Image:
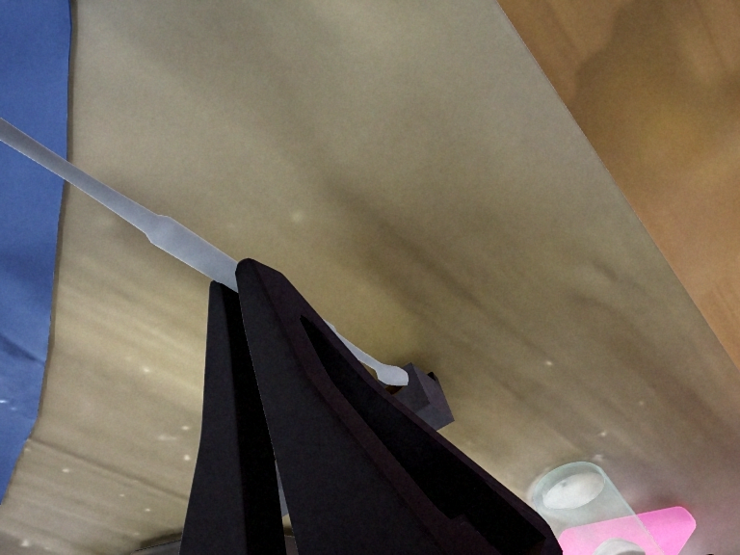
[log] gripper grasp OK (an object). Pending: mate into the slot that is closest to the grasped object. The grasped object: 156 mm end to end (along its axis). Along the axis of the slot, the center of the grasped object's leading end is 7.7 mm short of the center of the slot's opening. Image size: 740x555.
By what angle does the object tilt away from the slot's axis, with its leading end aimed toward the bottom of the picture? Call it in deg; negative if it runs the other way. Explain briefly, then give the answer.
Leading end at [406, 384]
50 mm back along its center line: [327, 333]
If it were straight, that would be at [327, 330]
The difference has a component of 3.1 px toward the bottom of the picture
At about 3.71 px/mm, that's 3.1 / 3.71 = 0.8 mm
Its back end leans asin(0.8 / 50) = 1° that way, so its leading end points toward the top of the picture
=> -1
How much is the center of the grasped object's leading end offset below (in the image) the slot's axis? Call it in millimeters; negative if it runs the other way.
1.8
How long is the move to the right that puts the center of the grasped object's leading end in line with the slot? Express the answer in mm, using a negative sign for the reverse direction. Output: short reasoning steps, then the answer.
Leading end at [406, 384], slot at [392, 389]
Gap along the axis ≈ 7.7 mm
Pushed straight in, it lands at [416, 391]
Its miss has a component of 23.8 px to the right
Scale that way ≈ 2.77 px/mm
Offset = 23.8 / 2.77 = 8.6 mm
=> -8.6
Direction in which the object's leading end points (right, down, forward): [0.45, 0.41, 0.80]
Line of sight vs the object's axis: 28°
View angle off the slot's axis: 29°
